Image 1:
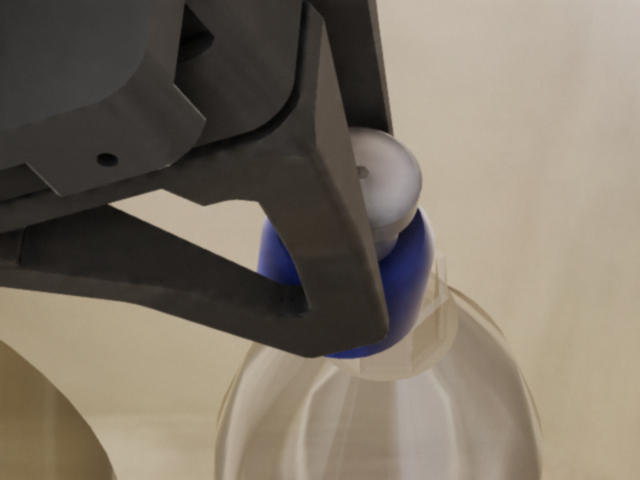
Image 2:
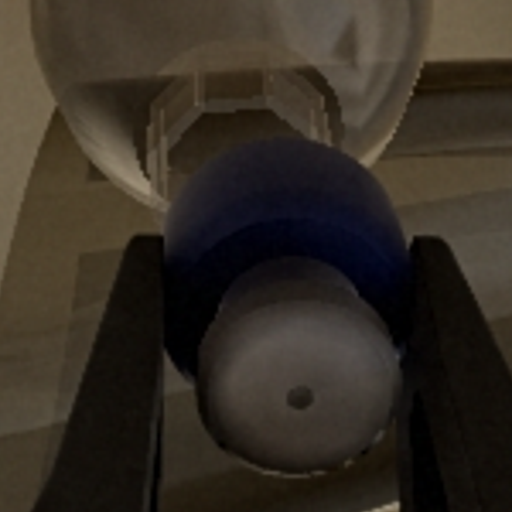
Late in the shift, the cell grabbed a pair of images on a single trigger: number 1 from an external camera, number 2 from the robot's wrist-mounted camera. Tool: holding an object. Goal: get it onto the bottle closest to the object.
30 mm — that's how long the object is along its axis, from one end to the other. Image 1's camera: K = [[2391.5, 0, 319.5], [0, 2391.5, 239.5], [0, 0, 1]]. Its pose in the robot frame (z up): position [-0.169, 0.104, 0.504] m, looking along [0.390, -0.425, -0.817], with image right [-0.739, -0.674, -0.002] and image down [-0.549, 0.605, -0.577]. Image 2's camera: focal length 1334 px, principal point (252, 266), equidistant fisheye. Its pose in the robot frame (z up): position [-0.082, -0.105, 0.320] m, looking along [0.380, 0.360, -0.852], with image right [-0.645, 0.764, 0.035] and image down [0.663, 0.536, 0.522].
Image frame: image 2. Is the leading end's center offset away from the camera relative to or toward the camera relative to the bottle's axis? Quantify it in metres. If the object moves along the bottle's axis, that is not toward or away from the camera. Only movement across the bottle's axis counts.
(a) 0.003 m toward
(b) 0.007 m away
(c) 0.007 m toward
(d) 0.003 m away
b
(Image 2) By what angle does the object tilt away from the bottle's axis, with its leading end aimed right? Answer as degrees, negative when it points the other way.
-1
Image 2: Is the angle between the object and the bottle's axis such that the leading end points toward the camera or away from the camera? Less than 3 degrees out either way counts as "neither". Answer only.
away
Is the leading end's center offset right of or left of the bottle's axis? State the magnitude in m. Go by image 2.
right, 0.004 m
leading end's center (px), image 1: (340, 286)
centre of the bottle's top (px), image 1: (384, 278)
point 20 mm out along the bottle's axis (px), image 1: (387, 203)
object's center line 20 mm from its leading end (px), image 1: (353, 212)
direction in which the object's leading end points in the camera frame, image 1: [-0.09, 0.57, 0.82]
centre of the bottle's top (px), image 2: (241, 181)
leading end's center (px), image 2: (281, 251)
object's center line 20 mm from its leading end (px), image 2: (292, 342)
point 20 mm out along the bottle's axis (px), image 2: (247, 280)
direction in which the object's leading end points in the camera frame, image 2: [-0.04, -0.44, 0.90]
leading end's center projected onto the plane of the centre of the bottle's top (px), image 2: (279, 236)
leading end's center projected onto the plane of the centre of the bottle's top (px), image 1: (339, 298)
